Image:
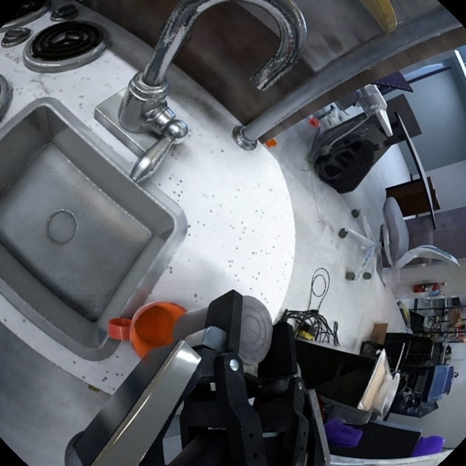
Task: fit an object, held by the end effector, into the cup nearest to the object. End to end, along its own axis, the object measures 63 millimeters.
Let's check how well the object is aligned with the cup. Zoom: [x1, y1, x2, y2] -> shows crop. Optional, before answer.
[70, 270, 260, 460]
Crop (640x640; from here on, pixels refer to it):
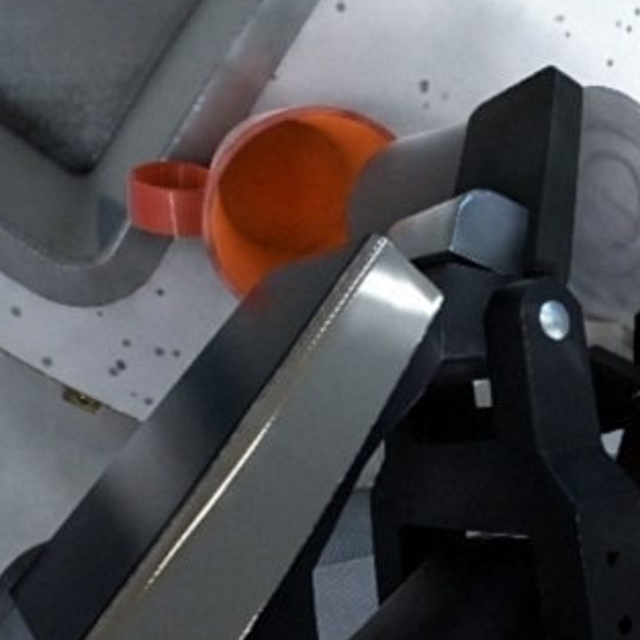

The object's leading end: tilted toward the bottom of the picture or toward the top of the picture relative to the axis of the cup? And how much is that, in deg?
16 degrees down

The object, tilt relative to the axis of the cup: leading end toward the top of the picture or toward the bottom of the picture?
Down

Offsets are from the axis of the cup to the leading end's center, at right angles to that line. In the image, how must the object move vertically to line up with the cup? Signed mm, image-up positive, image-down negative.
-1.4 mm

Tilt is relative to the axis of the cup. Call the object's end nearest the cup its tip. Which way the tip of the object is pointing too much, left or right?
It points too much to the left.

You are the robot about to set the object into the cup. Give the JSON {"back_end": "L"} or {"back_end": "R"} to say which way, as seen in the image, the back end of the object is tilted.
{"back_end": "R"}
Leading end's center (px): (424, 224)
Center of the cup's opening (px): (320, 222)
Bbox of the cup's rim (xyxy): [210, 115, 421, 321]
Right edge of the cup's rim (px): (422, 213)
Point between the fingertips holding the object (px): (608, 144)
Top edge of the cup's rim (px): (317, 114)
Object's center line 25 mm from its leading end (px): (488, 219)
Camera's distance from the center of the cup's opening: 18.3 cm
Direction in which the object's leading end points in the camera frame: [-0.67, 0.41, 0.62]
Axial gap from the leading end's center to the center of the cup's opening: 13.8 mm
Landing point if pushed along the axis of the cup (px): (402, 210)
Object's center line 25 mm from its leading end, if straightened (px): (474, 255)
